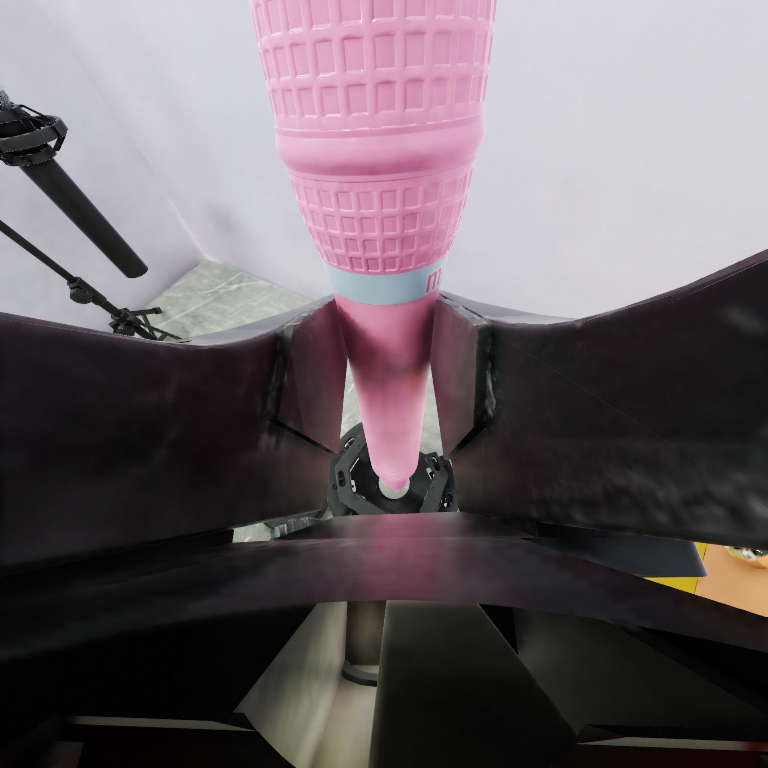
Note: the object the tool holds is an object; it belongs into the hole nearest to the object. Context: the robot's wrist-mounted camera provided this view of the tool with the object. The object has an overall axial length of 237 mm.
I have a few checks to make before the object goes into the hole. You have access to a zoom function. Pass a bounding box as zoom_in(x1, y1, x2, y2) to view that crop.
zoom_in(360, 420, 460, 520)
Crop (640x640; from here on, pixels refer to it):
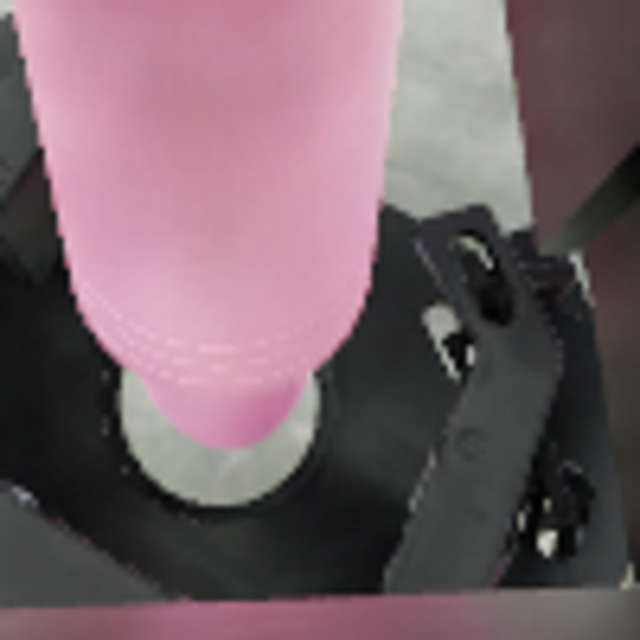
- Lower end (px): [226, 385]
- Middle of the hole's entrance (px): [214, 396]
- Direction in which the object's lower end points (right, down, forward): [0.05, 0.66, 0.75]
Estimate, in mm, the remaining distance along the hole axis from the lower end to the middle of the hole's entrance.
Hard to tell when looking along the axis: roughly 24 to 50 mm. A side view would help.
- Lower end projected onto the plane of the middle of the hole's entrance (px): [229, 416]
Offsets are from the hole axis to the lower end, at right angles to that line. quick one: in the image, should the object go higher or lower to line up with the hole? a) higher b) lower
a
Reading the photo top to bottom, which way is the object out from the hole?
Toward the bottom
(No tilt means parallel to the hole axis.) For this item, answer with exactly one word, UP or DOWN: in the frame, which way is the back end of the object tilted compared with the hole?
UP
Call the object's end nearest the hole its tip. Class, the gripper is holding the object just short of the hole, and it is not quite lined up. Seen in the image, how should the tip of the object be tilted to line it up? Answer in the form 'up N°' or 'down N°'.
up 14°
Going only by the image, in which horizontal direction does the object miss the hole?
Rightward
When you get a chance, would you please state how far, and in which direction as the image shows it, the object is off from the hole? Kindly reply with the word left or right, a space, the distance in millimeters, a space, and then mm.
right 2.0 mm
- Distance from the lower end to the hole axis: 3.3 mm
